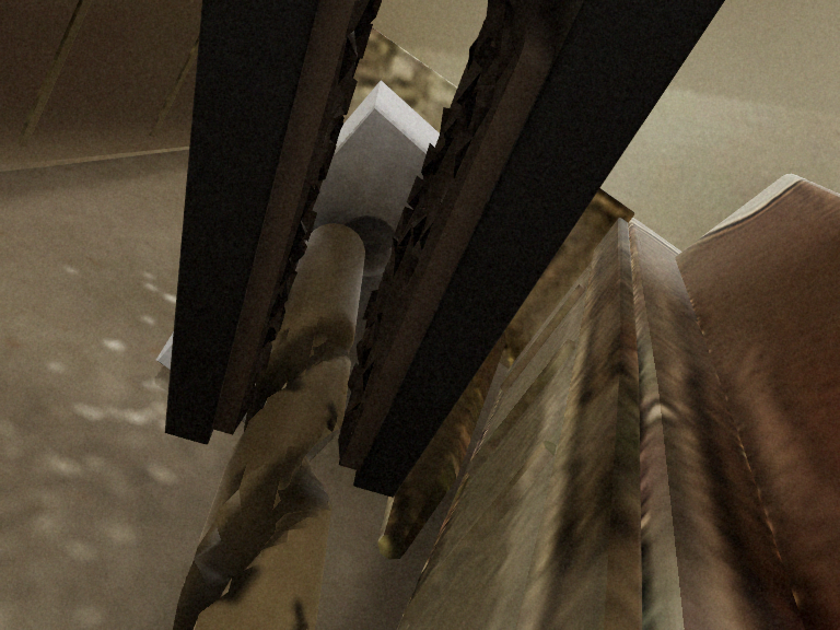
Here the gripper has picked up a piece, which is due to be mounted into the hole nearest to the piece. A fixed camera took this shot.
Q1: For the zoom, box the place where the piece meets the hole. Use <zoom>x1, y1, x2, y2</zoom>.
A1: <zoom>220, 190, 440, 410</zoom>
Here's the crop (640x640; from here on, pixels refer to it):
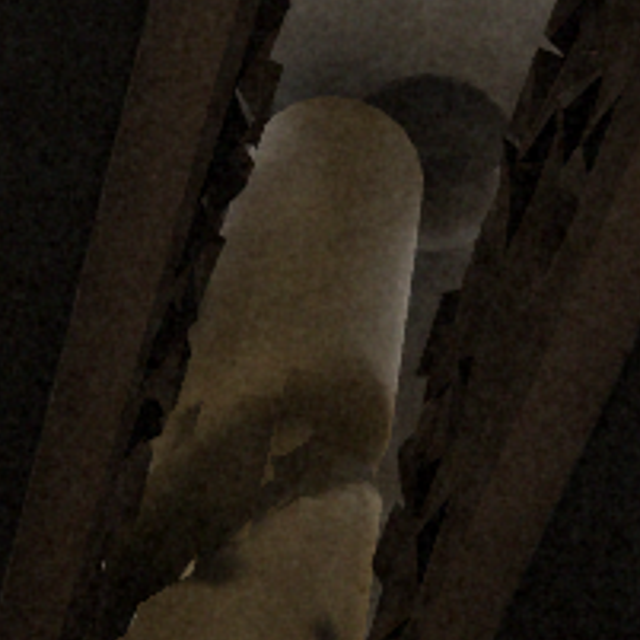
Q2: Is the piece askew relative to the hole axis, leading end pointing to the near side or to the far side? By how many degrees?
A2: Far side, 1°
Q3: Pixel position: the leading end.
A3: (335, 177)
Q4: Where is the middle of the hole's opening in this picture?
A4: (429, 163)
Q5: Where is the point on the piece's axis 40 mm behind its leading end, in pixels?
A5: (262, 474)
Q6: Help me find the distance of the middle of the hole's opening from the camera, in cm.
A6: 14.3 cm
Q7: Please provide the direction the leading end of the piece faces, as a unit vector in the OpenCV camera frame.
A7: [-0.02, -0.39, 0.92]
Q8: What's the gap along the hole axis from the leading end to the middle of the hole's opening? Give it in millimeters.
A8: 2.5 mm
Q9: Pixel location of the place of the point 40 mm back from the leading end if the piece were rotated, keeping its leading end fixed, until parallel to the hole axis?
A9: (256, 488)
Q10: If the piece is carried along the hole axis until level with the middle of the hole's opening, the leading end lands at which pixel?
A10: (338, 163)
